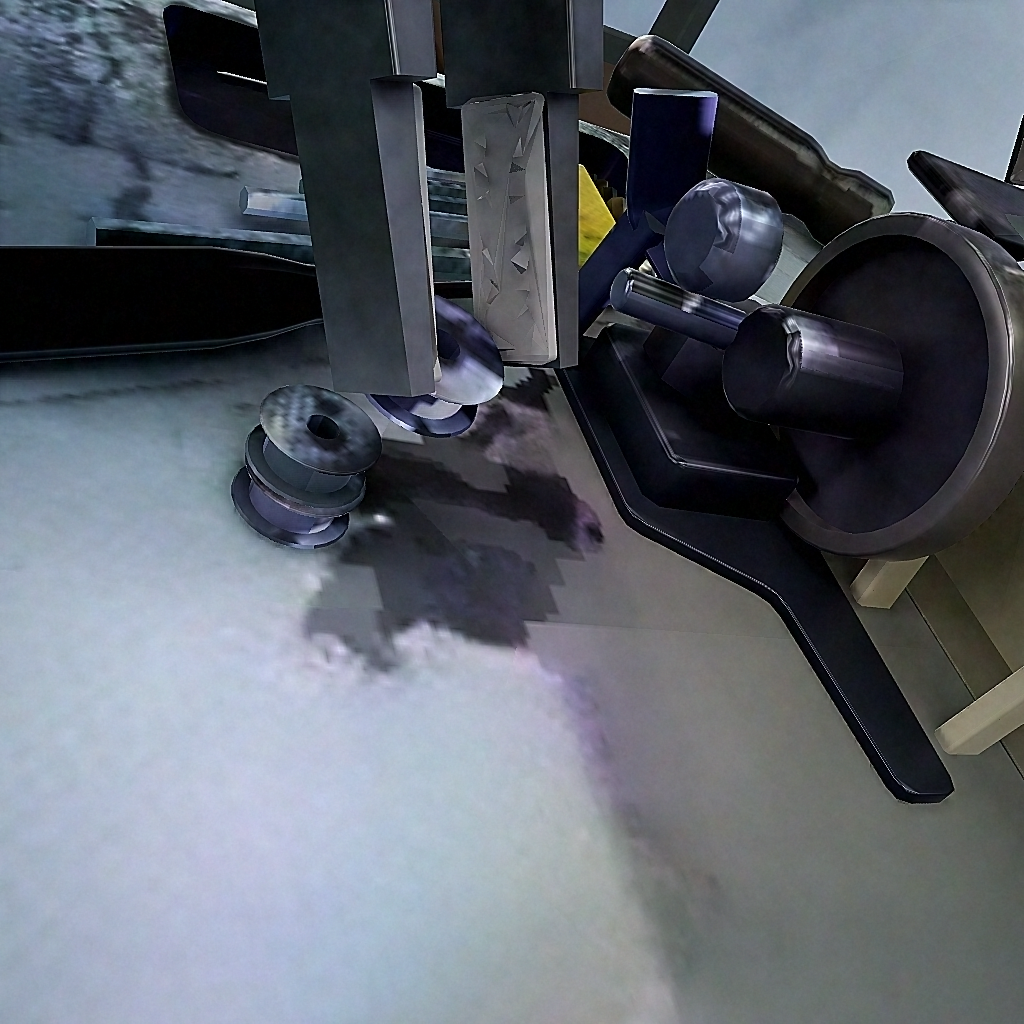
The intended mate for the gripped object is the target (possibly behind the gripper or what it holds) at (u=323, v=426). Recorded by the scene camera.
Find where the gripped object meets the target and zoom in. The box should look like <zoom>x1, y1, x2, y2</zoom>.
<zoom>170, 230, 600, 660</zoom>
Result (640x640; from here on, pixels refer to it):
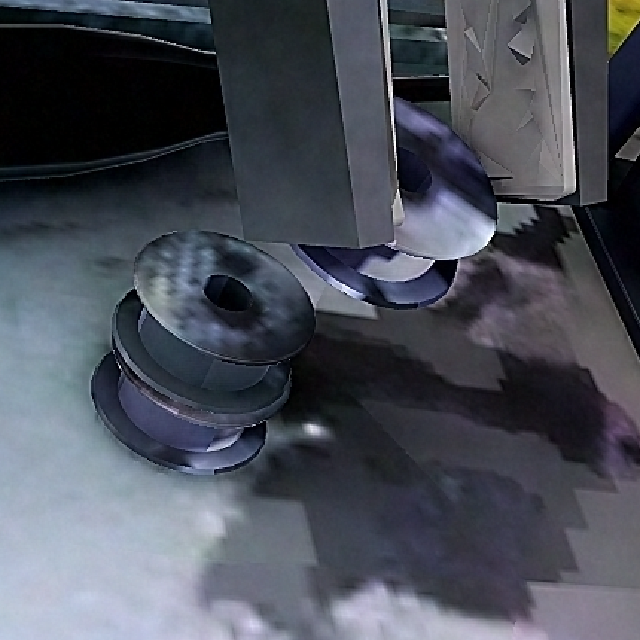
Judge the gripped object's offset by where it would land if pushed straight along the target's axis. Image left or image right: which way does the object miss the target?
Image right
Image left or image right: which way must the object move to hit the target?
Image left
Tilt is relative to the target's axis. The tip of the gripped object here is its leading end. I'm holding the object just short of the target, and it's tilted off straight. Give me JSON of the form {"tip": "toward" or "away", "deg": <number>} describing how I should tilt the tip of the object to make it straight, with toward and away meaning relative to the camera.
{"tip": "toward", "deg": 6}
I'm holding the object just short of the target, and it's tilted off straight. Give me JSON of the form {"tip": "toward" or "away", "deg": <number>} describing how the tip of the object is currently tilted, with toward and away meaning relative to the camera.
{"tip": "away", "deg": 6}
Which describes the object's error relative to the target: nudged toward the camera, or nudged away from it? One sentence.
It's nudged toward the camera.
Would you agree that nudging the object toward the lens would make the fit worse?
Yes
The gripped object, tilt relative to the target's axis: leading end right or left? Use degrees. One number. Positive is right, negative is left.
-7
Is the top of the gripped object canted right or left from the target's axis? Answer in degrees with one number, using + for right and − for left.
7
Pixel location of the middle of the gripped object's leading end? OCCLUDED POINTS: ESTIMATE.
(363, 225)
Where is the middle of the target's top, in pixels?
(227, 292)
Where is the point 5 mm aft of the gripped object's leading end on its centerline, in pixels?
(386, 195)
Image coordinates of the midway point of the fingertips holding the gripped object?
(433, 209)
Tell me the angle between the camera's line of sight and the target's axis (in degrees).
52
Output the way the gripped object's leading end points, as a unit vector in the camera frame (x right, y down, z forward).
[-0.52, 0.55, 0.65]
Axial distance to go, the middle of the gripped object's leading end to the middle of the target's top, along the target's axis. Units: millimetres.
23.2 mm
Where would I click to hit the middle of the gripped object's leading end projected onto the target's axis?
(300, 136)
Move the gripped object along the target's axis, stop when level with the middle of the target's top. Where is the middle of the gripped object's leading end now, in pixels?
(283, 381)
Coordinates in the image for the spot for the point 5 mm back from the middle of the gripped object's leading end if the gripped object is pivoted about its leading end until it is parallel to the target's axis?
(382, 189)
